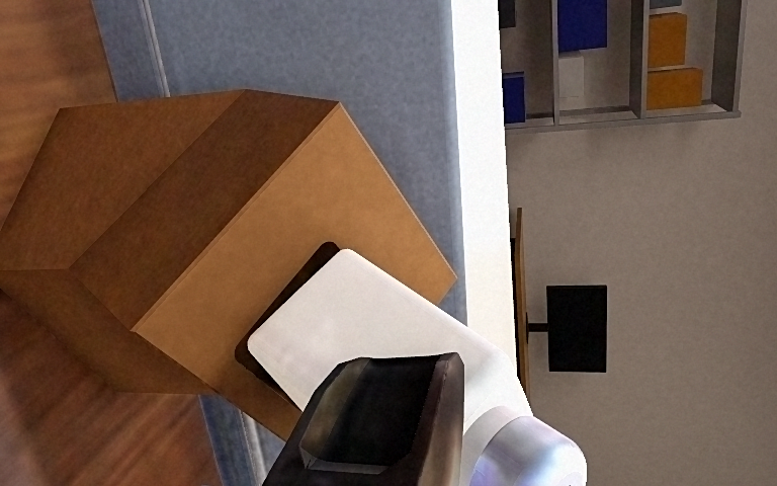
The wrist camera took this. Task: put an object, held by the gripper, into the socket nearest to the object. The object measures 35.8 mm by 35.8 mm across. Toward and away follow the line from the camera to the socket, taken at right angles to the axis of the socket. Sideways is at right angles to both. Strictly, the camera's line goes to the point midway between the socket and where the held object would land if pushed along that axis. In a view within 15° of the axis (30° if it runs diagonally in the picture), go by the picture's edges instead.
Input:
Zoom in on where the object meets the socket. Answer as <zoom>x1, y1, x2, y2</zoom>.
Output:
<zoom>160, 26, 620, 486</zoom>
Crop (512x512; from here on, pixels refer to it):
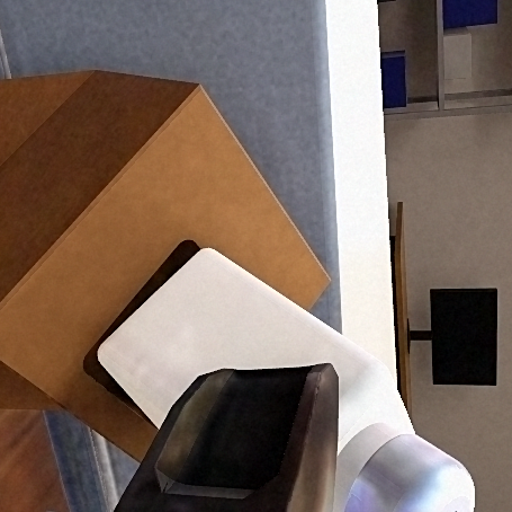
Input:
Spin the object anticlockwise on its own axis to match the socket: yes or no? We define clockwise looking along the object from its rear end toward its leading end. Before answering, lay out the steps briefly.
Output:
Across its leading end, its midline runs from (129, 393) to (233, 290)
Matched to the socket, that would run from (133, 398) to (230, 285)
So it's rolled about 6° clockwise
Answer: yes
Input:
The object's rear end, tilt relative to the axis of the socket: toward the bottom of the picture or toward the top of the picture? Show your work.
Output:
Leading end at (183, 340)
50 mm back along its center line: (332, 449)
If it were straight, that would be at (339, 435)
The difference has a component of 15.3 px toward the bottom of the picture
At about 5.51 px/mm, that's 15.3 / 5.51 = 2.8 mm
Its rear end leans asin(2.8 / 50) = 3° that way, so its leading end points toward the top of the picture
Answer: down
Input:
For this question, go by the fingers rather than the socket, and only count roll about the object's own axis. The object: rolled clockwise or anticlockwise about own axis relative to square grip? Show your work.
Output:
Across its leading end, its midline runs from (129, 393) to (233, 290)
Square in the fingers, that would run from (131, 396) to (231, 287)
So it's rolled about 4° clockwise
Answer: clockwise
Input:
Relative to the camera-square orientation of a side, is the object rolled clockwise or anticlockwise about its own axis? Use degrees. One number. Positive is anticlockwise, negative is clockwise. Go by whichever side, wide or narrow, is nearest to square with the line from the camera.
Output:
-13
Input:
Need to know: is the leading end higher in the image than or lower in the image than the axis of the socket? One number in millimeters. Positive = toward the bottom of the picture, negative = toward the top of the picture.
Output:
-0.8
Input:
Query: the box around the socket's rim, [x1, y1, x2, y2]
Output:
[76, 233, 262, 442]
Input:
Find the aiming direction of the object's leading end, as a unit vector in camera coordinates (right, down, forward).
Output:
[-0.63, -0.30, 0.72]
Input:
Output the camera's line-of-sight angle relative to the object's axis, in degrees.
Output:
43°
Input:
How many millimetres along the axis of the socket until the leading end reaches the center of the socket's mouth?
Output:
1.0 mm
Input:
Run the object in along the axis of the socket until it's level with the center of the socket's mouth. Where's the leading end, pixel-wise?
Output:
(180, 338)
